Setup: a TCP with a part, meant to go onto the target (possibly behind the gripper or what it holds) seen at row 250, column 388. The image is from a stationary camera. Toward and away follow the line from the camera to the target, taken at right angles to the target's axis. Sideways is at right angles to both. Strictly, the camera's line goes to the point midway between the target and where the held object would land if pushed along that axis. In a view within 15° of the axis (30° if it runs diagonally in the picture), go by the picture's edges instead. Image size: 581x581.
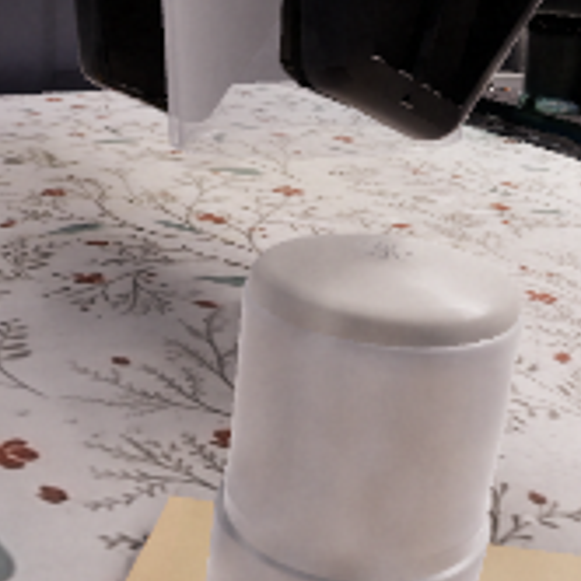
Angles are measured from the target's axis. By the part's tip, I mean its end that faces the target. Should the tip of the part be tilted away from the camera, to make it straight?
Yes
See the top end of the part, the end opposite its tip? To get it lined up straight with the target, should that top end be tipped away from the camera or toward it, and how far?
Toward the camera, 4 degrees.
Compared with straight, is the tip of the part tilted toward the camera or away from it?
The tip is tilted 4° toward the camera.
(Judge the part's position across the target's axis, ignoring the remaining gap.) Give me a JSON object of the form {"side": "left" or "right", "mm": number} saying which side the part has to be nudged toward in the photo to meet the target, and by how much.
{"side": "right", "mm": 7}
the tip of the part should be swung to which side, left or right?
left
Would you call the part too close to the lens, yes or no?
No
